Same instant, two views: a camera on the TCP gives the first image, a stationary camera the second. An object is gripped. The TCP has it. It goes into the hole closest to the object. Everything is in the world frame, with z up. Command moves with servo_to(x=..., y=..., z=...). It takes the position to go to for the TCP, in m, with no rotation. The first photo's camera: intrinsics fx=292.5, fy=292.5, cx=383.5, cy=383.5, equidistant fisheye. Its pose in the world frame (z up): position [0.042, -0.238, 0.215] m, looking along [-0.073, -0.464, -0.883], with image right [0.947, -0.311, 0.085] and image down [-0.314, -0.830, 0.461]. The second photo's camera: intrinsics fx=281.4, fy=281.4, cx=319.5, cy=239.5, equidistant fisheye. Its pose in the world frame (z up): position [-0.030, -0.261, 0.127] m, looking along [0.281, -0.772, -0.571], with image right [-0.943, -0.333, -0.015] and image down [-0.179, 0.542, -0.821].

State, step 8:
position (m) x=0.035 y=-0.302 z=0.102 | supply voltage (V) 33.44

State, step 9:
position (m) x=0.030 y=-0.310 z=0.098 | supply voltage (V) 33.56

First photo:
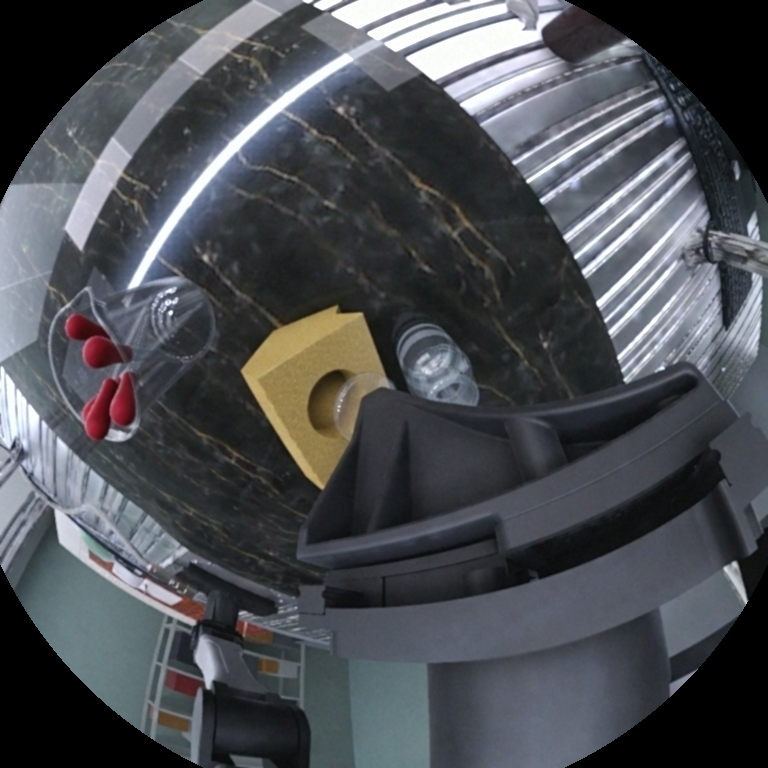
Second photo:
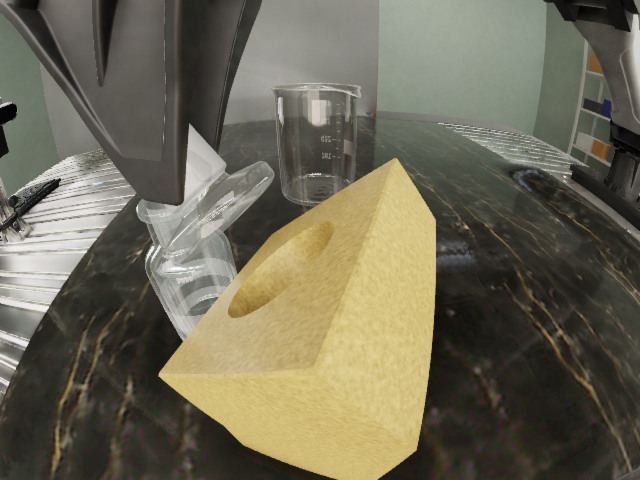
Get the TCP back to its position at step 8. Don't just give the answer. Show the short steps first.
Now at x=0.030 y=-0.310 z=0.098
Move by x=0.005 y=0.008 z=0.004
x: 0.030 + 0.005 = 0.035
y: -0.310 + 0.008 = -0.302
z: 0.098 + 0.004 = 0.102
Final answer: servo_to(x=0.035, y=-0.302, z=0.102)
